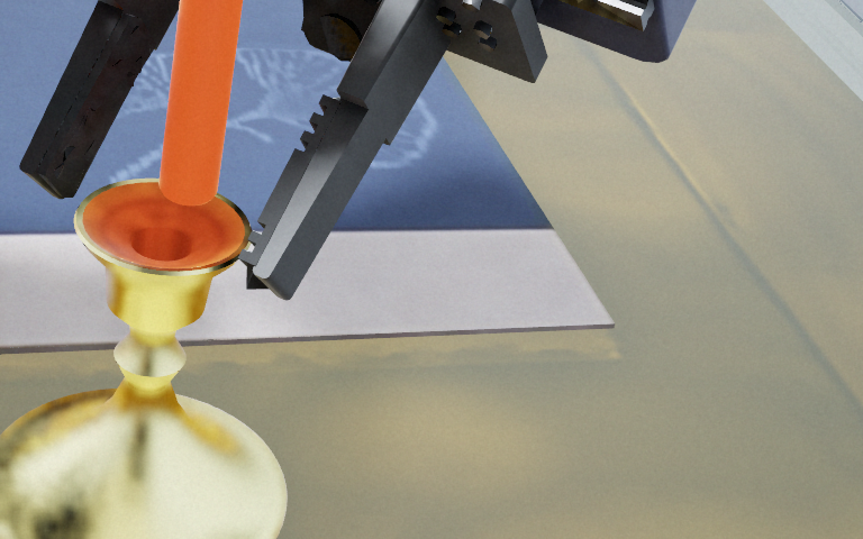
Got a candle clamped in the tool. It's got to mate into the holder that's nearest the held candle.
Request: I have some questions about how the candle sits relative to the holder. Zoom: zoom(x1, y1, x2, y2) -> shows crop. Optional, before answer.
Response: zoom(0, 0, 400, 400)
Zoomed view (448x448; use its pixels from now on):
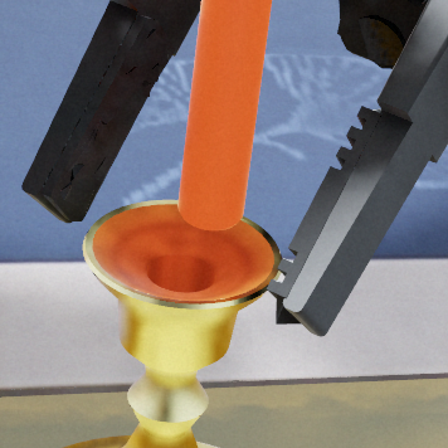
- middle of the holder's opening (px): (184, 249)
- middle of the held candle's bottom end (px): (210, 213)
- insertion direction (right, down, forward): [-0.17, 0.83, 0.53]
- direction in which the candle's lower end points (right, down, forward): [-0.18, 0.79, 0.58]
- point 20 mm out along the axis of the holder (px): (194, 151)
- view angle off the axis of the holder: 58 degrees
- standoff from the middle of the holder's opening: 6.2 mm
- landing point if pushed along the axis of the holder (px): (206, 243)
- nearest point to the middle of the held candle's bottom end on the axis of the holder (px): (187, 220)
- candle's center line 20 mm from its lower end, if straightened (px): (221, 114)
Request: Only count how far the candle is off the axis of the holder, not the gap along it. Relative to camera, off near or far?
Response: Far
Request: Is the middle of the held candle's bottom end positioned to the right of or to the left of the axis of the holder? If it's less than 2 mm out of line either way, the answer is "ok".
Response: right
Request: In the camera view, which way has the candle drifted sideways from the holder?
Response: To the right
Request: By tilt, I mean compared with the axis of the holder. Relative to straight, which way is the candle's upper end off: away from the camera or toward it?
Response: Its upper end is off toward the camera.
